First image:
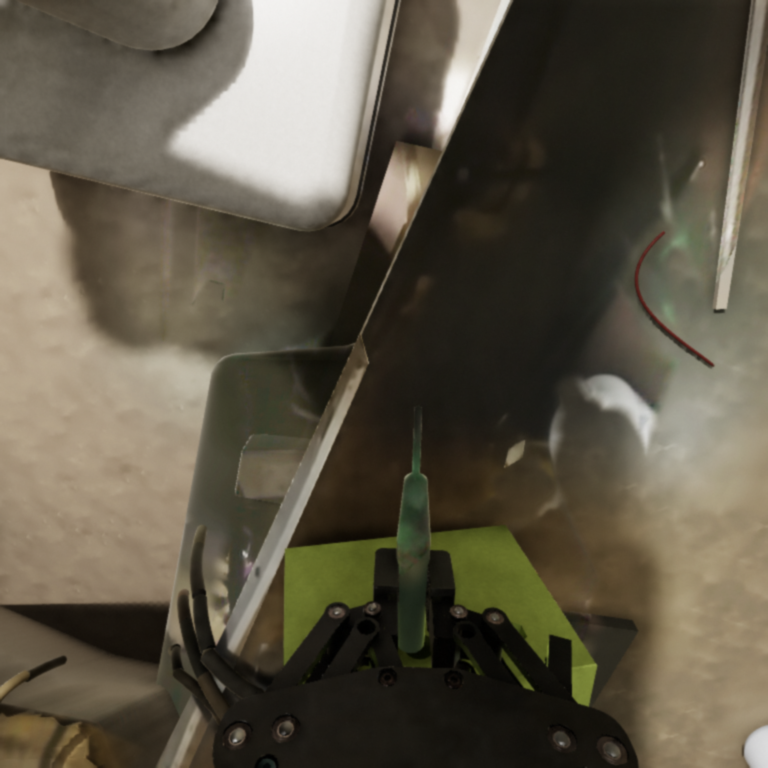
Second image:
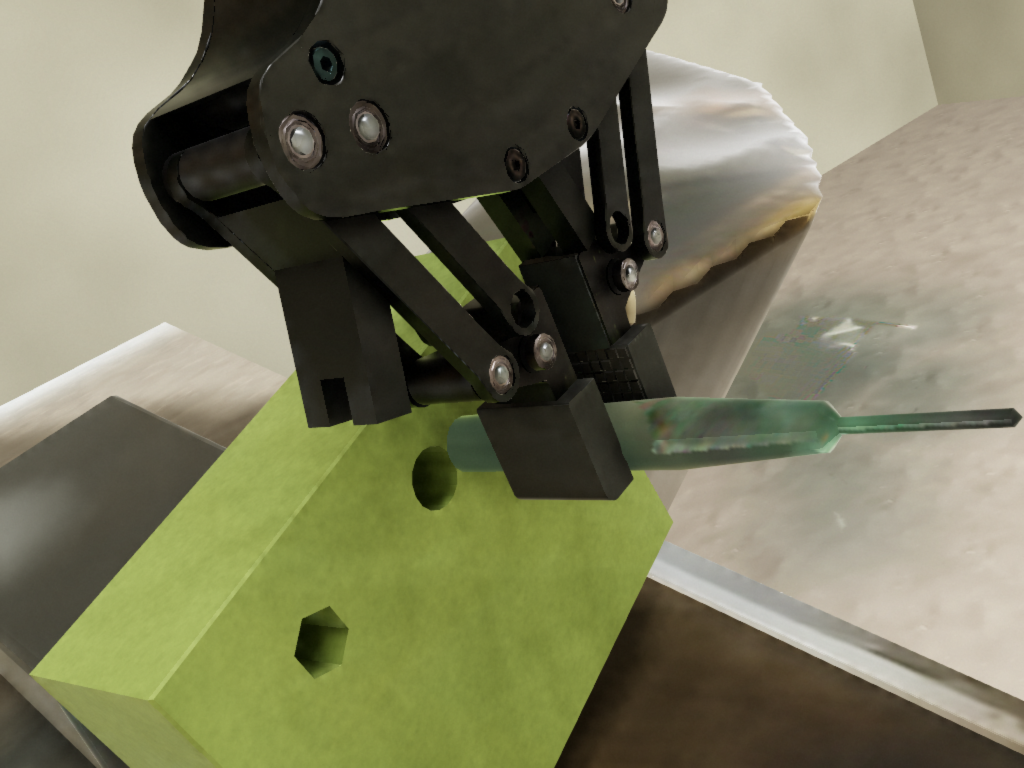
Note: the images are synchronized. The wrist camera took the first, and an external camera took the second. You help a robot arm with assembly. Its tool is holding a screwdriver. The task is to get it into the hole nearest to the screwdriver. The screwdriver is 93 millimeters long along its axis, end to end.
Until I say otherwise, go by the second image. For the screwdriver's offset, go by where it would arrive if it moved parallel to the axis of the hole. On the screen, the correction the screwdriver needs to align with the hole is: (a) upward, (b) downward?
(b) downward
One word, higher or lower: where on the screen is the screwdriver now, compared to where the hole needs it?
higher
